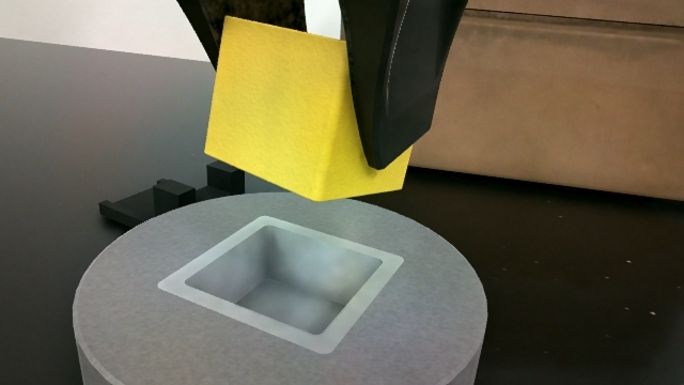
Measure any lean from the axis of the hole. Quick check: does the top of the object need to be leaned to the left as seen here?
Yes.
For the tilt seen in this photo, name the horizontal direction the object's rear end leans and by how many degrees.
Right, 9.1°
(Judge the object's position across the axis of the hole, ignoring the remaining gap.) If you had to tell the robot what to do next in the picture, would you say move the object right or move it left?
I'd say move it left.
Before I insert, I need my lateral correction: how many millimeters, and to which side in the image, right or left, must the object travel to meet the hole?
3.3 mm, left
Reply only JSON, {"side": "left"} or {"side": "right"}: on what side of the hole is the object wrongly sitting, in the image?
{"side": "right"}
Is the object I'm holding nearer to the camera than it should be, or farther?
It's farther than it should be.
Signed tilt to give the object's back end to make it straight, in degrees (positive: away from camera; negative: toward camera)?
-8.5°
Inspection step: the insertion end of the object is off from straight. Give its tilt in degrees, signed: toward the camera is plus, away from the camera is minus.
8.5°
